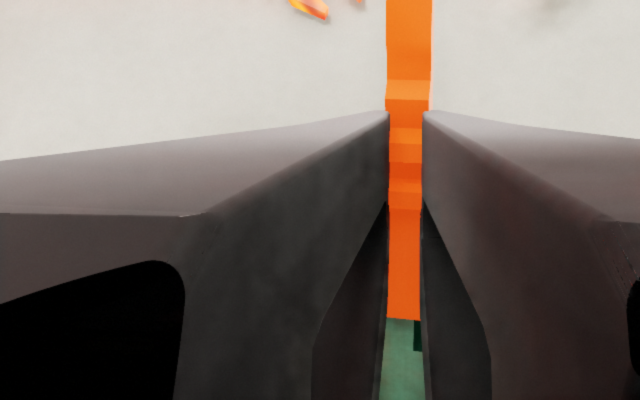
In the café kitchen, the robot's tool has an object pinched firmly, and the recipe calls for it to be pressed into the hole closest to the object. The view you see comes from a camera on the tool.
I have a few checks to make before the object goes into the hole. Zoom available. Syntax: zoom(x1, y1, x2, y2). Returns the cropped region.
zoom(270, 60, 600, 390)
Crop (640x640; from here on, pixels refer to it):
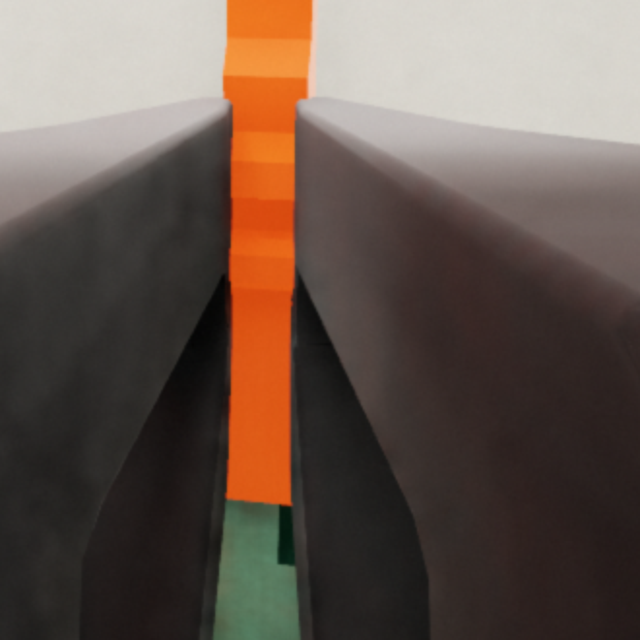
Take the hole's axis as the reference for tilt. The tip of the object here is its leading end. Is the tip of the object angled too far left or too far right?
Too far right
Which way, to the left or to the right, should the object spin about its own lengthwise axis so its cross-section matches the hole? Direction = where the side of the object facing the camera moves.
right
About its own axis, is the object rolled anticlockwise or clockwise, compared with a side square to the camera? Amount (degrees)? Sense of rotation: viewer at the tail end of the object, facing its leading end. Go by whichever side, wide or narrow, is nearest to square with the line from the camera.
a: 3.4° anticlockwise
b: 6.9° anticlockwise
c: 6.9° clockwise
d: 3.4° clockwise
c
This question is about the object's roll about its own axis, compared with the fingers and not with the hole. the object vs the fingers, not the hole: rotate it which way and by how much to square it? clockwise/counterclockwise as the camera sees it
counterclockwise, 6.9°
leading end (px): [262, 495]
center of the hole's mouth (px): [334, 522]
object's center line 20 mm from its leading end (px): [265, 253]
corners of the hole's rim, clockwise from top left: [280, 474], [386, 485], [395, 577], [277, 564]
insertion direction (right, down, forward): [-0.03, 0.90, 0.43]
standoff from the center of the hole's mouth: 2 mm
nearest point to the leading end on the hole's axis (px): [337, 501]
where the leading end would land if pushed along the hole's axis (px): [260, 516]
